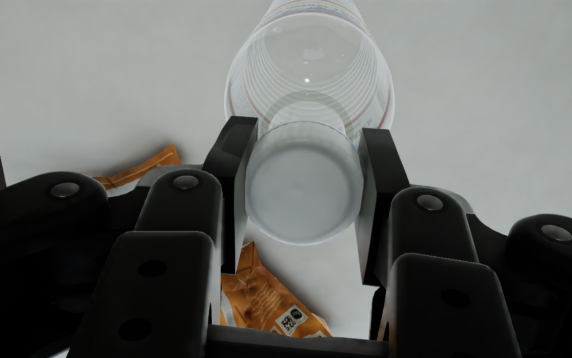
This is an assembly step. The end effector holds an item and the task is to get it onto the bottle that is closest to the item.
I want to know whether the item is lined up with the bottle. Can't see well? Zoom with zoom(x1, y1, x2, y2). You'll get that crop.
zoom(190, 50, 410, 270)
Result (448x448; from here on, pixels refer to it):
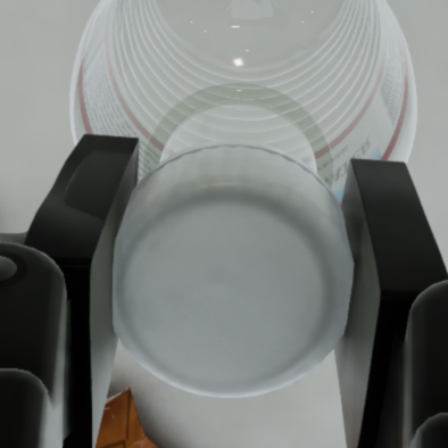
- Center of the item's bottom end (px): [231, 248]
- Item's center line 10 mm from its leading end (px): [230, 278]
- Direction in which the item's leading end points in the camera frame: [0.05, -0.36, 0.93]
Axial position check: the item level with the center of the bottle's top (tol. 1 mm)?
No
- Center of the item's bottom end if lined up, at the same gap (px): [231, 270]
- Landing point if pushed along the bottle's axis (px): [236, 160]
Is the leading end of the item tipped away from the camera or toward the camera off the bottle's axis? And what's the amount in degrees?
6.0° away
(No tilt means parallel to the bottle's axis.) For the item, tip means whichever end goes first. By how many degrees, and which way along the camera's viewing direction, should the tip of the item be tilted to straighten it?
6.0° toward the camera
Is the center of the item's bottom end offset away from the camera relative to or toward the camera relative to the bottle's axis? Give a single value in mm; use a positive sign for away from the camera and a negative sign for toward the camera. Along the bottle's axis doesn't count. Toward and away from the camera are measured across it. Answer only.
-3
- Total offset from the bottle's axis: 3 mm
